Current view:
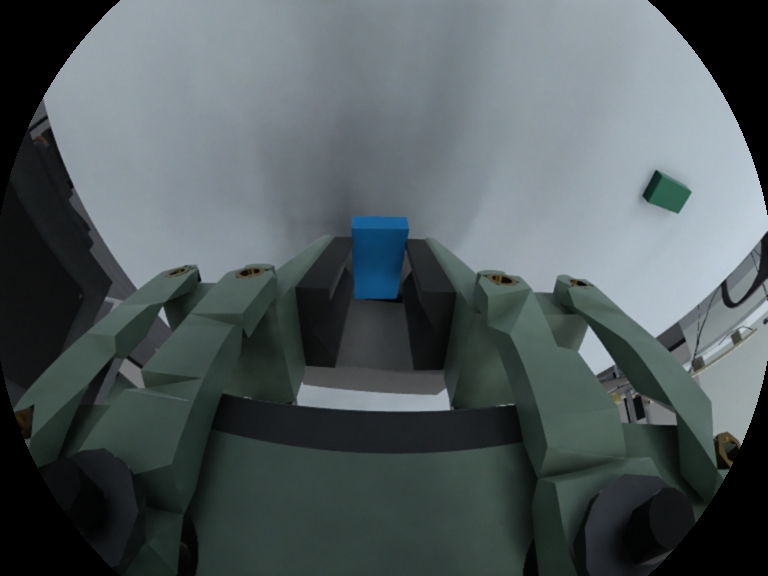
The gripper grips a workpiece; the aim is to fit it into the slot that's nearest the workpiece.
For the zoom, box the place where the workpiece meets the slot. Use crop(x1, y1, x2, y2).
crop(280, 200, 420, 340)
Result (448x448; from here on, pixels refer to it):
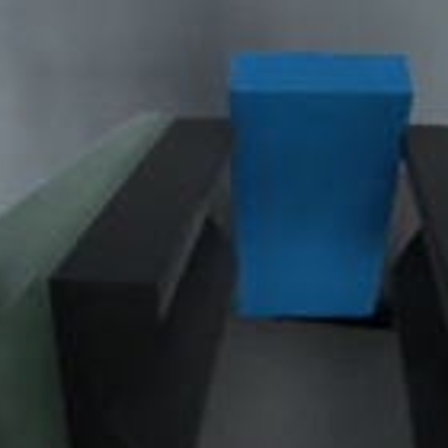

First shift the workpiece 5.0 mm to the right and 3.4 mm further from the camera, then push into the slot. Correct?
No. Swing the workpiece's tail end 5° to the right, pivoting on its leading end. Twist it 4° clockwise, as seen from its tail end. Then make that move, and push it straight in.

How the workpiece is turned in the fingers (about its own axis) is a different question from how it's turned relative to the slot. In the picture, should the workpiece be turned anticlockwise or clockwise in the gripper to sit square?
clockwise

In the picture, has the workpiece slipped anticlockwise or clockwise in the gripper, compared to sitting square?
anticlockwise

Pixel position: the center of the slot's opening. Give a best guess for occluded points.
(337, 302)

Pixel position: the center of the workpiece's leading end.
(304, 298)

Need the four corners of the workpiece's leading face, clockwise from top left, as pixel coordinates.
(237, 279), (370, 279), (373, 317), (236, 317)

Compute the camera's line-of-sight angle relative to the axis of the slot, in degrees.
36

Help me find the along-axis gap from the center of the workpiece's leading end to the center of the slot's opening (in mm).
3.6

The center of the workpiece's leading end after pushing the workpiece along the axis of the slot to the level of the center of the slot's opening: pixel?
(301, 311)
